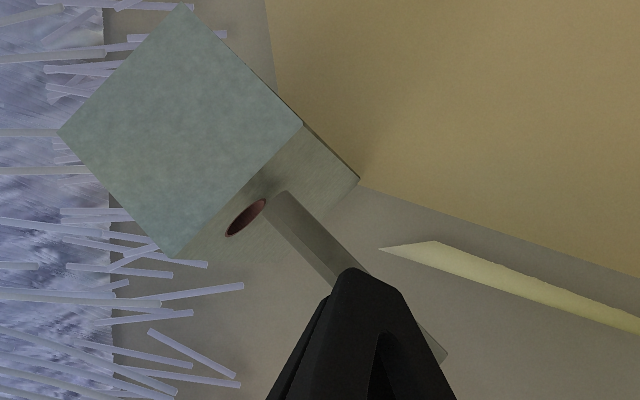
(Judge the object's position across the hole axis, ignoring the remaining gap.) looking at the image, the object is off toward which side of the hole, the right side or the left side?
the right side
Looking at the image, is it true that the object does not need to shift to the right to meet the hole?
Yes
